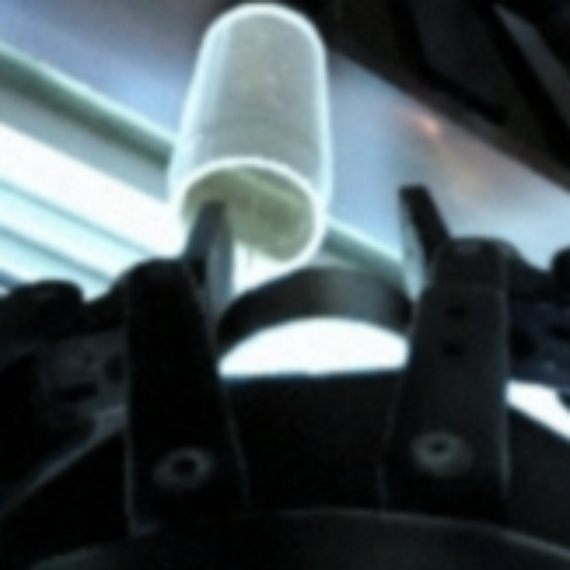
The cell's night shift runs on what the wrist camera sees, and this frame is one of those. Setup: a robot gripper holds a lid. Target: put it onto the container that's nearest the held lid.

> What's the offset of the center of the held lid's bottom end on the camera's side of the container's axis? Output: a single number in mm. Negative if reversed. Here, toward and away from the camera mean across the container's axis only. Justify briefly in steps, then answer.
Leading end at (321, 349), container at (246, 221)
Gap along the axis ≈ 34.9 mm
Pushed straight on, it lands at (317, 231)
Its miss has a component of 8.4 px further from the camera
Scale that way ≈ 3.16 px/mm
Offset = 8.4 / 3.16 = 2.7 mm
Answer: -2.7
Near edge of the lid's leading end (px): (327, 264)
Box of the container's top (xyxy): [168, 158, 324, 278]
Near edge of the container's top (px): (246, 156)
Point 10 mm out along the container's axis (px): (244, 250)
